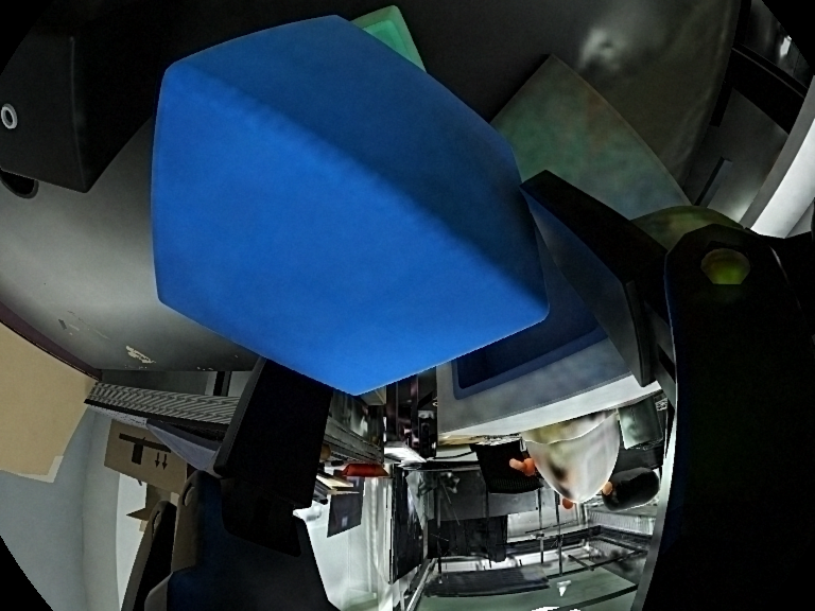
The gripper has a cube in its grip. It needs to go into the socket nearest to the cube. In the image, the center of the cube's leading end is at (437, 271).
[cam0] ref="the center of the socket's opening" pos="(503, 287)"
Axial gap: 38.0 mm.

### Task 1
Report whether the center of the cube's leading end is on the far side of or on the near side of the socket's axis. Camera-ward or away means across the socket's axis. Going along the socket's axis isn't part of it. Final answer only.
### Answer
Near side
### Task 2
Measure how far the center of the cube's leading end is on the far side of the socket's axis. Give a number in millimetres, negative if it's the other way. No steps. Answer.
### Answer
-19.4
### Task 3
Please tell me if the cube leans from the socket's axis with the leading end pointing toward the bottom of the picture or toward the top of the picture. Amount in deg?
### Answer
Down, 13 degrees
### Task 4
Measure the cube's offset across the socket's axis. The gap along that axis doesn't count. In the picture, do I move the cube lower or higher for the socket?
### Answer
Move it higher in the picture.
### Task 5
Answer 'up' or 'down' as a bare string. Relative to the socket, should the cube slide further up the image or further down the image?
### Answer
up
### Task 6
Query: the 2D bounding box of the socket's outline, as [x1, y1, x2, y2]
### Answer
[447, 177, 600, 391]
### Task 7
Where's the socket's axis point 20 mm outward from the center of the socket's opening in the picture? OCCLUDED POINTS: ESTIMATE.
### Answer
(459, 271)
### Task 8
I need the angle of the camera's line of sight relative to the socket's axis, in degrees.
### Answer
50 degrees
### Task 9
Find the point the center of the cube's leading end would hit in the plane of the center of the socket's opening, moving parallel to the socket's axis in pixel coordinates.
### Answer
(538, 307)
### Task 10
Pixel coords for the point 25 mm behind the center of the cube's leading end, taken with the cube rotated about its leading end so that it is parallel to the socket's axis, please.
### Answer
(341, 239)
